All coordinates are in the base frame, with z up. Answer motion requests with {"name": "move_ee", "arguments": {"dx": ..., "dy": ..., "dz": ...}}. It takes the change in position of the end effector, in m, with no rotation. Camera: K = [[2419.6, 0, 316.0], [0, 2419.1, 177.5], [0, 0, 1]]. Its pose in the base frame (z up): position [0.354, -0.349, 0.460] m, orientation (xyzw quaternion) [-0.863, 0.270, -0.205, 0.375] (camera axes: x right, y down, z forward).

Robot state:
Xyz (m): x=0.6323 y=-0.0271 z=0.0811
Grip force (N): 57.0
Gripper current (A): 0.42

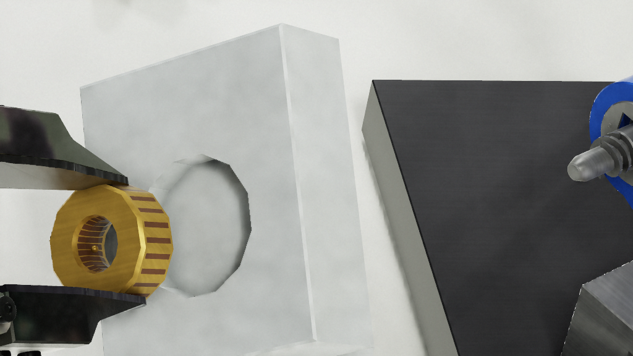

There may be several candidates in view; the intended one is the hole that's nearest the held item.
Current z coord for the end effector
0.0811 m

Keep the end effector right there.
{"name": "move_ee", "arguments": {"dx": 0.0000, "dy": 0.0000, "dz": 0.0000}}

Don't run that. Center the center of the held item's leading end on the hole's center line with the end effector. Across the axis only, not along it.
{"name": "move_ee", "arguments": {"dx": 0.0066, "dy": -0.0089, "dz": 0.0111}}
